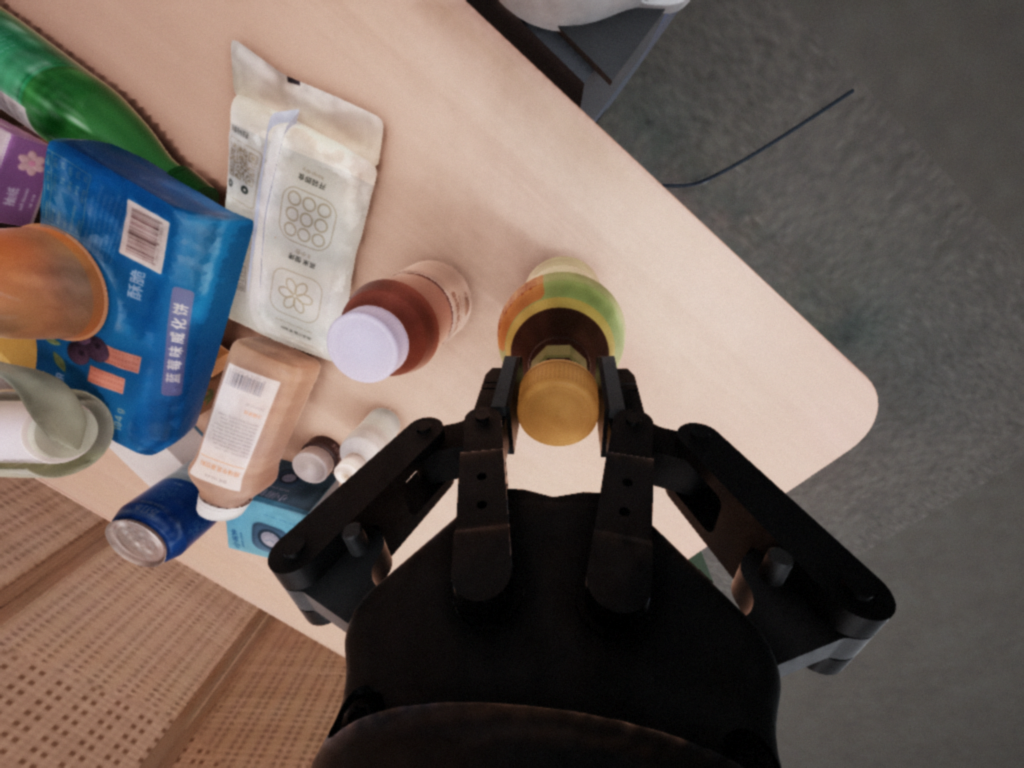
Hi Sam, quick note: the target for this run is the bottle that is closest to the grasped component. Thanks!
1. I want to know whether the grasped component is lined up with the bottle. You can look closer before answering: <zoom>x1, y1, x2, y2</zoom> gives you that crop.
<zoom>500, 330, 610, 440</zoom>
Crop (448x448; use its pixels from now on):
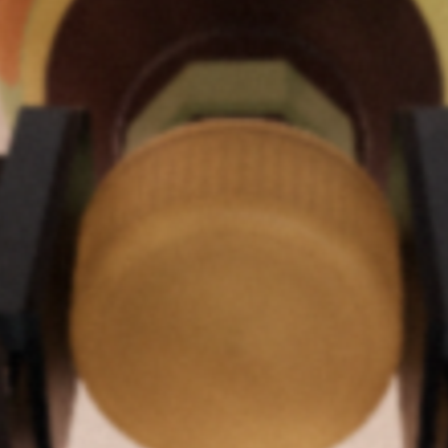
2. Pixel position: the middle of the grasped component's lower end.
(237, 256)
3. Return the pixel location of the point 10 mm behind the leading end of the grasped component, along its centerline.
(235, 310)
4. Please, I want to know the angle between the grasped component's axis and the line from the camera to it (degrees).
31
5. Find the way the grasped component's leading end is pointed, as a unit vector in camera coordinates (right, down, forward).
[0.12, -0.50, 0.86]
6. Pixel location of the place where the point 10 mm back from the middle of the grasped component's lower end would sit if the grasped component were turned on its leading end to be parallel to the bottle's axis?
(235, 300)
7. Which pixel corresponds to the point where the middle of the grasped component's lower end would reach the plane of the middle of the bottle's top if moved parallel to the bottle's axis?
(238, 213)
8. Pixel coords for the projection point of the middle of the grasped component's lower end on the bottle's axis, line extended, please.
(237, 253)
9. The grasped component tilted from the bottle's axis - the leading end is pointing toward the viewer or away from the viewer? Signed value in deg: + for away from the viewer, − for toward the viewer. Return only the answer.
-6
